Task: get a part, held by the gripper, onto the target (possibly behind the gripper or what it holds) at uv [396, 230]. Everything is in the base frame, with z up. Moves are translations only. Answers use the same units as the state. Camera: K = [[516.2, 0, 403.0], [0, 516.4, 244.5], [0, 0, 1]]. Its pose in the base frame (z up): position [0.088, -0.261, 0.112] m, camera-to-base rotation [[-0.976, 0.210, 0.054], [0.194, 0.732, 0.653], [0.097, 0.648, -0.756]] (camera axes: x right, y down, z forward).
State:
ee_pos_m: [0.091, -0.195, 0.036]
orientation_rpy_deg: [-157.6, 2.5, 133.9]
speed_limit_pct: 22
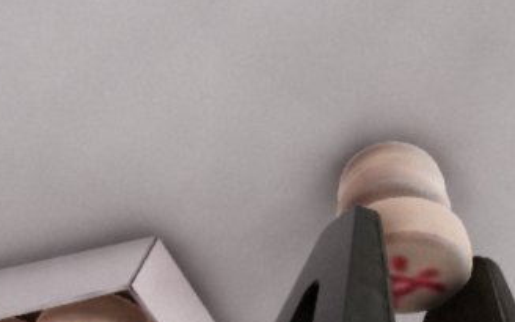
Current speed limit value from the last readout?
22%
